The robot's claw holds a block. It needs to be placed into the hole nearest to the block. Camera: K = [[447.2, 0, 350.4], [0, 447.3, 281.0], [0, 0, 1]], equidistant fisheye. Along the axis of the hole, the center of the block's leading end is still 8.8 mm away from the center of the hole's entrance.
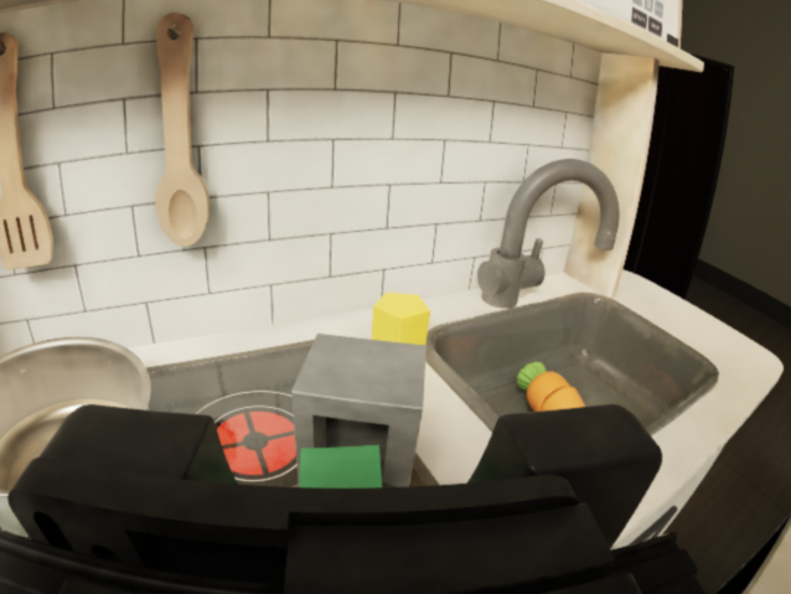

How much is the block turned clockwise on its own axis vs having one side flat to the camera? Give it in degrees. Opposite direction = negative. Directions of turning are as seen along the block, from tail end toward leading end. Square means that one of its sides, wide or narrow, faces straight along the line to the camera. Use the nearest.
-4
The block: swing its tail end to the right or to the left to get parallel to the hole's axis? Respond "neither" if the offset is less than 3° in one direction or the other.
Left
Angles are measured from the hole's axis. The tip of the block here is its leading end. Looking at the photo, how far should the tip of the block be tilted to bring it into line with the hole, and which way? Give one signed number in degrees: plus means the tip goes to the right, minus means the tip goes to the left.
12°
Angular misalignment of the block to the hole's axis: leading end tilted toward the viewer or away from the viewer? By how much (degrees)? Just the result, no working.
11° toward
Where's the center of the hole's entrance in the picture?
(349,457)
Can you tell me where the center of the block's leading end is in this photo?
(344,473)
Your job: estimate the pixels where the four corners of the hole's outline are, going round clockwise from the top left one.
(312,414), (388,425), (380,493), (315,483)
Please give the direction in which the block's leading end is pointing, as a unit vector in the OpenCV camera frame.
[-0.02, -0.60, 0.80]
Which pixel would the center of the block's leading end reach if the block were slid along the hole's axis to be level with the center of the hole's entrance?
(348,456)
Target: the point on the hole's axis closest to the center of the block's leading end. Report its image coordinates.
(344,474)
